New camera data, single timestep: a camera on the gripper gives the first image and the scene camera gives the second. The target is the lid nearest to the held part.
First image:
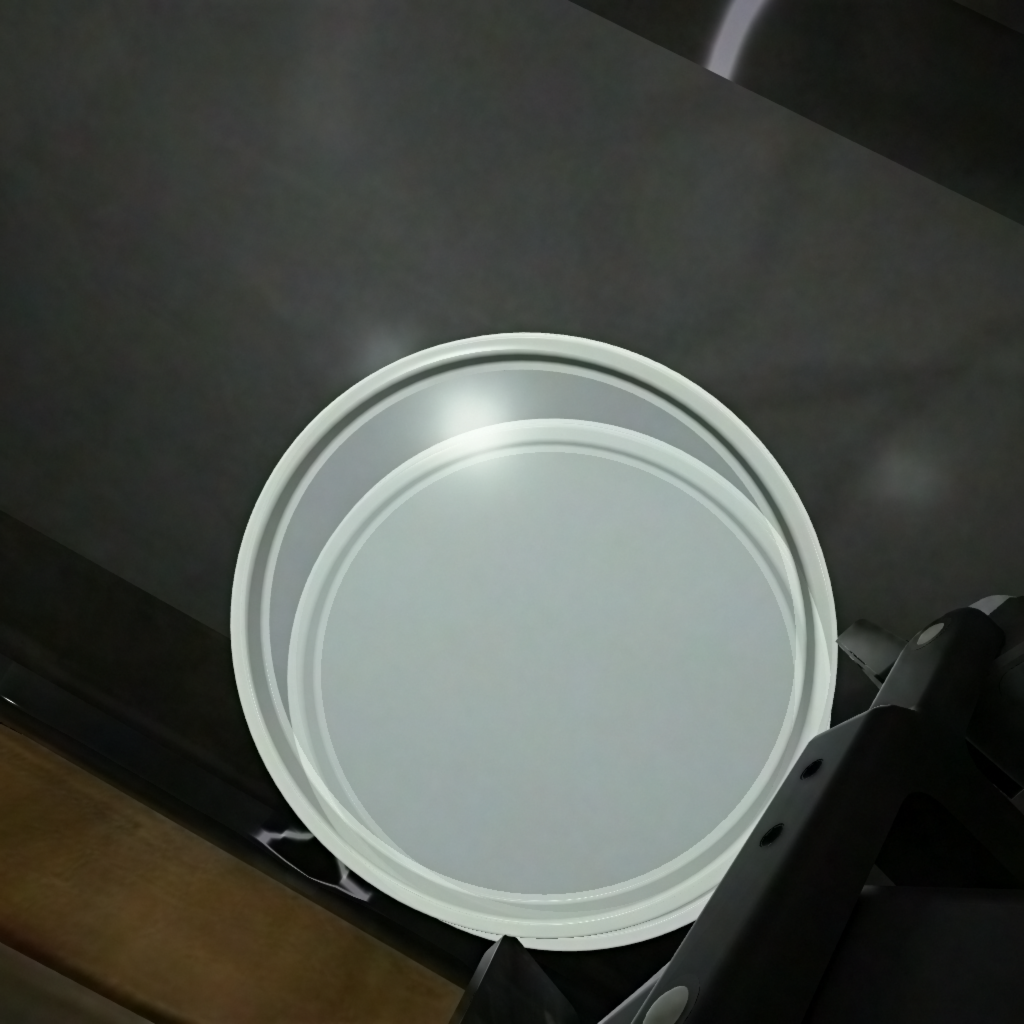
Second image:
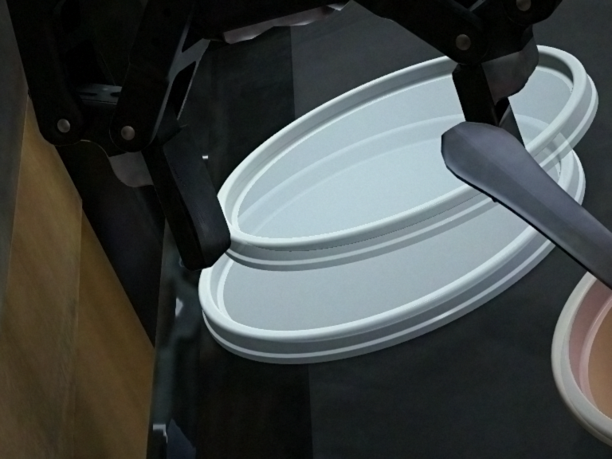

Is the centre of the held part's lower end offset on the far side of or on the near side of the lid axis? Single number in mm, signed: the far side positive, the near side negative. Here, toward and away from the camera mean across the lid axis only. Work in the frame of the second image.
11
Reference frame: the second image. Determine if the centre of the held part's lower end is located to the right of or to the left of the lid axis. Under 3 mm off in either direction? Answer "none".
right
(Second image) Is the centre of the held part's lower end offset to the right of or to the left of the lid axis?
right
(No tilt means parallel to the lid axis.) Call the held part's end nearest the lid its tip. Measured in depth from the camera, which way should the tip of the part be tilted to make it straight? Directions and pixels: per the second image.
Away from the camera
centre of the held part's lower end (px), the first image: (518, 635)
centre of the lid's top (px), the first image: (547, 698)
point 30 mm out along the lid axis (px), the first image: (537, 760)
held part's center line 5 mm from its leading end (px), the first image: (514, 641)
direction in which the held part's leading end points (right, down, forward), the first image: [0.17, -0.07, 0.98]
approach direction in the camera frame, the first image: [0.11, -0.10, 0.99]
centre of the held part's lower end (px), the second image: (405, 162)
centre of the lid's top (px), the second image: (381, 217)
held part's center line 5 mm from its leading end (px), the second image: (398, 147)
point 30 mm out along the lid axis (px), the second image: (343, 131)
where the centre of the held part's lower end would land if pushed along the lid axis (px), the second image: (414, 185)
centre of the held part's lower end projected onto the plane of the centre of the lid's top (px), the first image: (522, 624)
